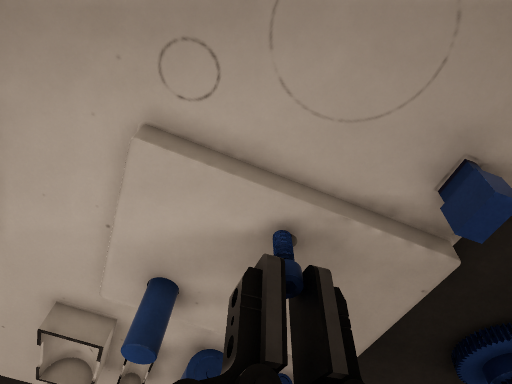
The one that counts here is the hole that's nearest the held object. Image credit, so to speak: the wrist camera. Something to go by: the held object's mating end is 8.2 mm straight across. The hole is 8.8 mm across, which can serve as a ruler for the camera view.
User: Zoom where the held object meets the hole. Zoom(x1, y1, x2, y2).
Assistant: zoom(240, 200, 350, 310)
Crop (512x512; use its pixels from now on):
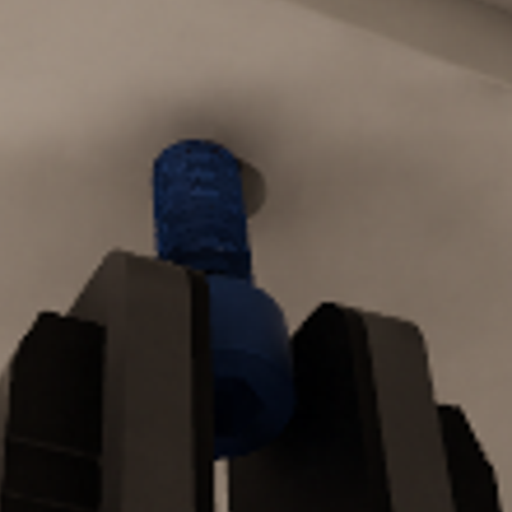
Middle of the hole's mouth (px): x=219, y=191
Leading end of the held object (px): x=195, y=169
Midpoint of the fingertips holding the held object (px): x=218, y=421
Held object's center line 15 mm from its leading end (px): x=206, y=282
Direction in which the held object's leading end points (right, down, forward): [0.00, -0.53, 0.85]
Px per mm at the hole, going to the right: 10.5
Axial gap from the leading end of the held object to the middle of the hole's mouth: 3.1 mm
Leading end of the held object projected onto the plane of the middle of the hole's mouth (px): x=195, y=147
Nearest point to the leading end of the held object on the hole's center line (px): x=219, y=214
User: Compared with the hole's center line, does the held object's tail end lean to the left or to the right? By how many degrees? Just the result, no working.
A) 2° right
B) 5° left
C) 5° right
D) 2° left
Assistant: C
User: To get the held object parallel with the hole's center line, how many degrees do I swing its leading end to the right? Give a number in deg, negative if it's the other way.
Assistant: 5
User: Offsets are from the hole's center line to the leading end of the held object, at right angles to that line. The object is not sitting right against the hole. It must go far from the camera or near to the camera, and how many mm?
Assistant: Far from the camera, by 5.6 mm.
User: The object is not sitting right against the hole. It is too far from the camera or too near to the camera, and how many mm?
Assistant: Too near to the camera, by 5.6 mm.
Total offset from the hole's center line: 6.0 mm
